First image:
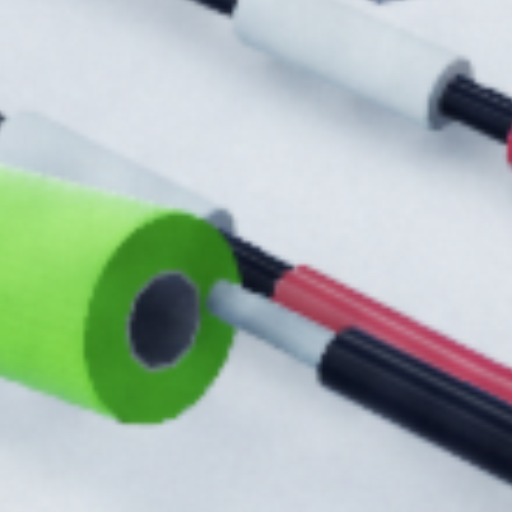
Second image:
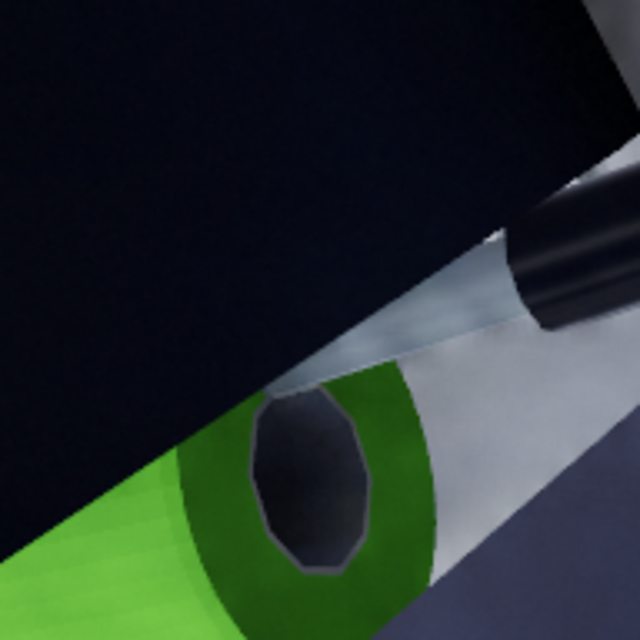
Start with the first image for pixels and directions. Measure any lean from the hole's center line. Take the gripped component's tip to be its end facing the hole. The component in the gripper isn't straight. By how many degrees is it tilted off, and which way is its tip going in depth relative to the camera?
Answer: 6°, tip toward the camera

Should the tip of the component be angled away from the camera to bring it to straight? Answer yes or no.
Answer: yes

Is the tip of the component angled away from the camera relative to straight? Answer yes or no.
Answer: no

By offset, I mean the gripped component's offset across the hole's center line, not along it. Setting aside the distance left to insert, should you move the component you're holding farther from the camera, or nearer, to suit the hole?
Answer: Nearer

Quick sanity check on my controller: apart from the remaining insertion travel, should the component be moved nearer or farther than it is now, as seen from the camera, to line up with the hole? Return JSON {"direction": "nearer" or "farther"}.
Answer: {"direction": "nearer"}

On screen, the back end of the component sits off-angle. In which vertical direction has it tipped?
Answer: Down

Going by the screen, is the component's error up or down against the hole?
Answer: The error is up on the screen.
